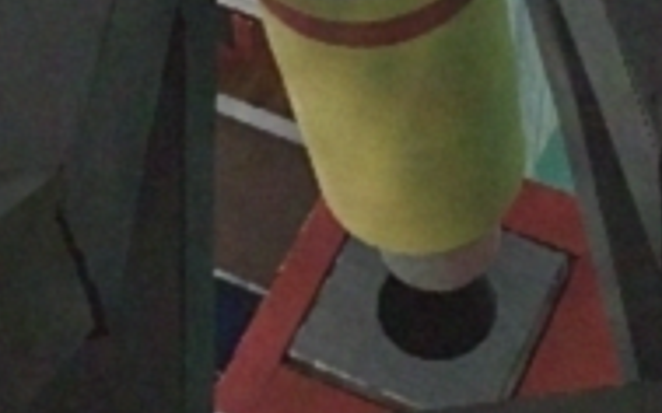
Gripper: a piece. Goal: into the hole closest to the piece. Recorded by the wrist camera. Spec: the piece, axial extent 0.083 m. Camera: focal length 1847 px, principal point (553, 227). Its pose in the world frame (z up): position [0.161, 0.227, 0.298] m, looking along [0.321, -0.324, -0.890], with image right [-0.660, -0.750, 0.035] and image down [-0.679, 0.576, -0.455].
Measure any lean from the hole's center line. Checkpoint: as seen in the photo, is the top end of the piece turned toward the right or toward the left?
left

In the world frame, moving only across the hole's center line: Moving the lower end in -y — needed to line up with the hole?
No

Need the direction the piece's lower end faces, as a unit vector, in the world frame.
[-0.04, -0.07, -1.00]

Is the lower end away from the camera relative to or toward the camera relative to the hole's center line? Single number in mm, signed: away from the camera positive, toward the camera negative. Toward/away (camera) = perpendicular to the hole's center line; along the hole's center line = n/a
1.4

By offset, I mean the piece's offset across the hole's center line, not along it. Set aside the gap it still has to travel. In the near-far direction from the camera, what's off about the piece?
It's too far from the camera.

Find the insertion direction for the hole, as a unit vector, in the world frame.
[0.00, 0.00, -1.00]
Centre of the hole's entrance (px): (437, 305)
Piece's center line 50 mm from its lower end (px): (388, 13)

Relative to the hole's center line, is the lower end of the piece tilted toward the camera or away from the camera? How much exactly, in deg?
Away, 1°
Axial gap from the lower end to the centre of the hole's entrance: 13.6 mm
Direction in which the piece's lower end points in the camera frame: [0.05, 0.44, 0.90]
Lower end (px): (442, 245)
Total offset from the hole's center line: 1.7 mm
